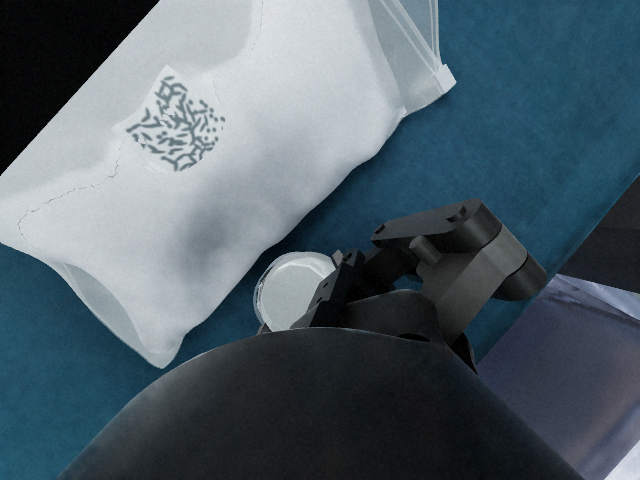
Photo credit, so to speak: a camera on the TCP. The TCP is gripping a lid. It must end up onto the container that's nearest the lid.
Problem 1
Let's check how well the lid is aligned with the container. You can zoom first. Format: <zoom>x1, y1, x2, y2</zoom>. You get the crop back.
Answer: <zoom>220, 200, 390, 370</zoom>
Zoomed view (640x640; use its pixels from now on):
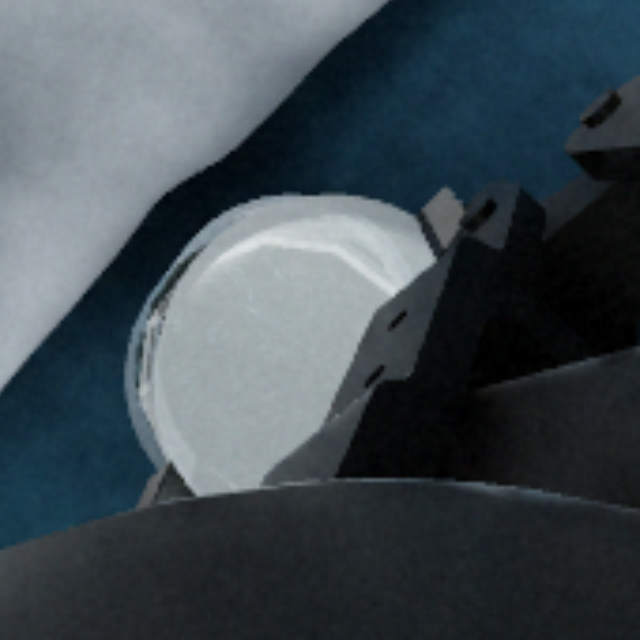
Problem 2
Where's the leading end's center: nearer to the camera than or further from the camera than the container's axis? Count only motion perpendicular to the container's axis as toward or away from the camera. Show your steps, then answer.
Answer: Leading end at (328, 356), container at (282, 377)
Gap along the axis ≈ 3.4 mm
Pushed straight on, it lands at (328, 350)
Its miss has a component of 30.5 px nearer to the camera
Scale that way ≈ 5.88 px/mm
Offset = 30.5 / 5.88 = 5.2 mm
Answer: Nearer
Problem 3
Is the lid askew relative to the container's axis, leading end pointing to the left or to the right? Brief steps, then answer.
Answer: Leading end at (328, 356)
10 mm back along its center line: (332, 381)
If it were straight, that would be at (327, 376)
The difference has a component of 5.9 px to the right
At about 6.54 px/mm, that's 5.9 / 6.54 = 0.9 mm
Its tail end leans asin(0.9 / 10) = 5° that way, so its leading end points to the left
Answer: Left
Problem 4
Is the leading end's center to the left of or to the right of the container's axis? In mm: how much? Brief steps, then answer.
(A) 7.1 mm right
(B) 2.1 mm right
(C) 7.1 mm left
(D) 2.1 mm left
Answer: Leading end at (328, 356), container at (282, 377)
Gap along the axis ≈ 3.4 mm
Pushed straight on, it lands at (328, 350)
Its miss has a component of 42.6 px to the right
Scale that way ≈ 6.04 px/mm
Offset = 42.6 / 6.04 = 7.1 mm
Answer: A
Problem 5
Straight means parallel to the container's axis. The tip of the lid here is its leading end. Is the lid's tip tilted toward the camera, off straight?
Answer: Yes.
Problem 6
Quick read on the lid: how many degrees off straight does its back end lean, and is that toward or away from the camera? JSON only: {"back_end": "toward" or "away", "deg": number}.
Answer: {"back_end": "away", "deg": 4}
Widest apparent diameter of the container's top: 285 px
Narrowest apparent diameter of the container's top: 274 px
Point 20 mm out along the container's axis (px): (275, 420)
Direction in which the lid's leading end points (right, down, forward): [-0.12, -0.19, 0.98]
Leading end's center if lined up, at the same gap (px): (281, 383)
